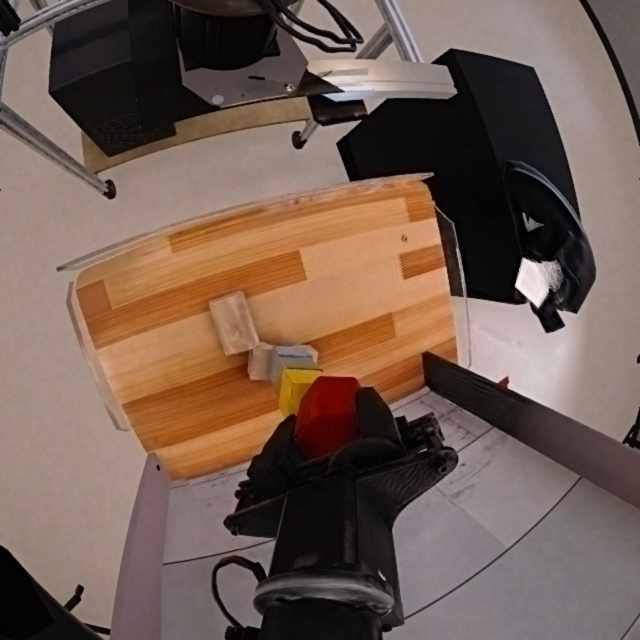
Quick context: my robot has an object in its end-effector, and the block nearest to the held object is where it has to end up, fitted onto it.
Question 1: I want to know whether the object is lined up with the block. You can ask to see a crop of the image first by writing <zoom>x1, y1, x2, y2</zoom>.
<zoom>250, 330, 400, 480</zoom>
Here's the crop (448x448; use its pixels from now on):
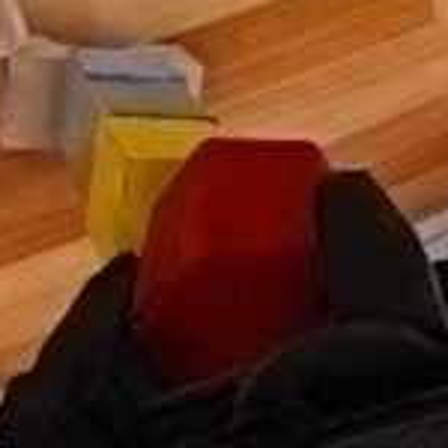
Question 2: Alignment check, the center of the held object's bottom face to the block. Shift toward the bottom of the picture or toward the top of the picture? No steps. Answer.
Down
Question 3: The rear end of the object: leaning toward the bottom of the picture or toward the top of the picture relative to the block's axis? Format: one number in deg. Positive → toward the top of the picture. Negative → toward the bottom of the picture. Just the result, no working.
-7
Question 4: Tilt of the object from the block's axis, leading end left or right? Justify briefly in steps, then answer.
Leading end at (255, 217)
30 mm back along its center line: (253, 304)
If it were straight, that would be at (315, 282)
The difference has a component of 57.4 px left
At about 5.3 px/mm, that's 57.4 / 5.3 = 10.8 mm
Its rear end leans asin(10.8 / 30) = 21° that way, so its leading end points right
=> Right
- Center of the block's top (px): (180, 222)
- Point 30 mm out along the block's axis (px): (226, 285)
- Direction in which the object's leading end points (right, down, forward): [0.05, -0.28, 0.96]
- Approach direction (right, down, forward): [-0.31, -0.16, 0.94]
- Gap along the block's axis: 14.0 mm
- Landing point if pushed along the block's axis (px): (232, 192)
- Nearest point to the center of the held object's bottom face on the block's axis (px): (200, 249)
